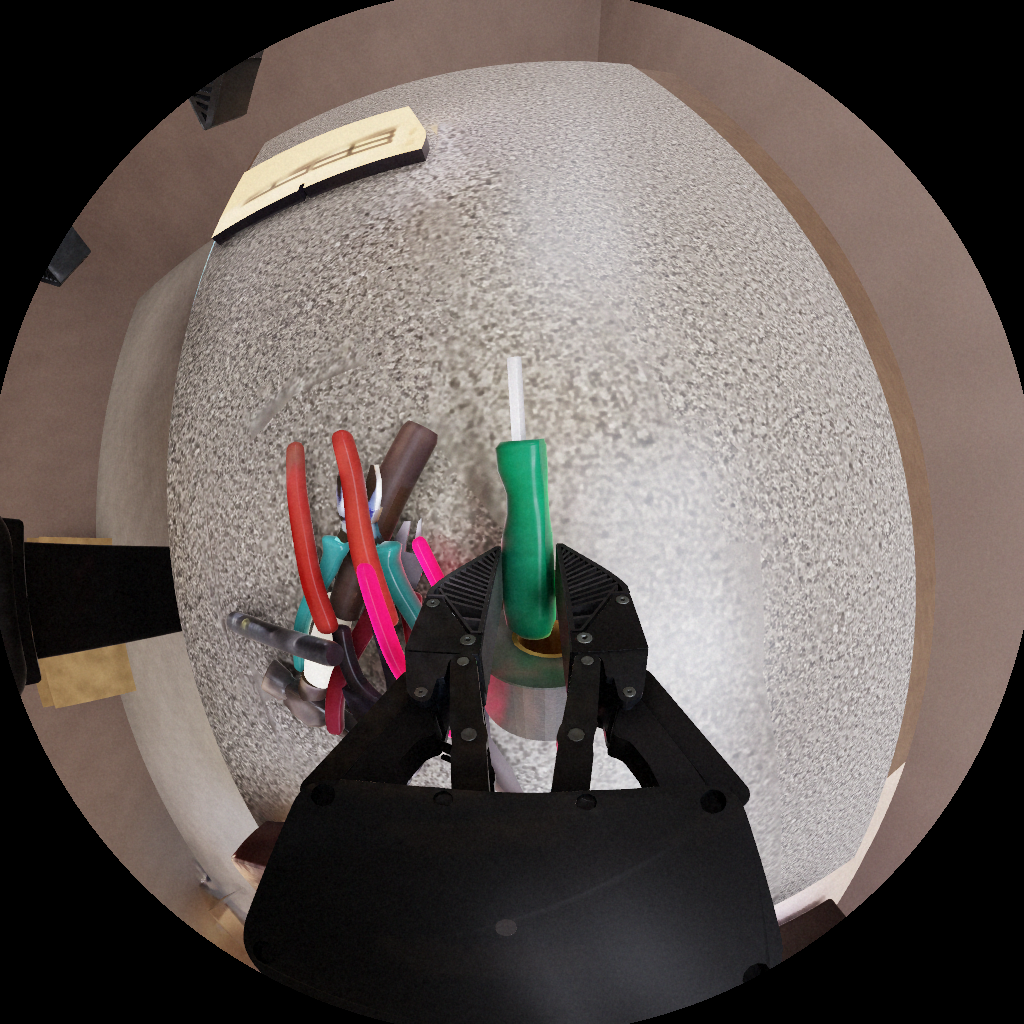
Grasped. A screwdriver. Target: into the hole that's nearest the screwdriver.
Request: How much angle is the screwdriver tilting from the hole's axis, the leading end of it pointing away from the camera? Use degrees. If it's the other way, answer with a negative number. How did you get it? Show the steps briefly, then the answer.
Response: If it were straight, the screwdriver would be seen about 52° from end-on
It's seen about 58° from end-on
Its back end leans 58 - 52 = 6° farther from the camera, so its leading end points closer to the camera
So: -6
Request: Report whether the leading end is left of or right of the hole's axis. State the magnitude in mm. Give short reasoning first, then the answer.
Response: Leading end at (533, 634), hole at (546, 637)
Gap along the axis ≈ 2.1 mm
Pushed straight in, it lands at (533, 637)
Its miss has a component of 13.0 px left
Scale that way ≈ 1.99 px/mm
Offset = 13.0 / 1.99 = 6.5 mm
So: 6.5 mm left
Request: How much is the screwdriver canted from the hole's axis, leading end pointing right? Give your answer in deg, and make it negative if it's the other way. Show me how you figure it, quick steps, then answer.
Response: Leading end at (533, 634)
50 mm back along its center line: (528, 539)
If it were straight, that would be at (529, 543)
The difference has a component of 1.3 px left
At about 2.25 px/mm, that's 1.3 / 2.25 = 0.6 mm
Its back end leans asin(0.6 / 50) = 1° that way, so its leading end points right
So: 1
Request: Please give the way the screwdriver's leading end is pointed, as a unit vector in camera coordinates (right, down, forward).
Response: [0.07, 0.97, 0.22]
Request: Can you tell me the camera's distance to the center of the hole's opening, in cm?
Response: 18.6 cm
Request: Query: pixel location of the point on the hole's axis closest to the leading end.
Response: (546, 633)
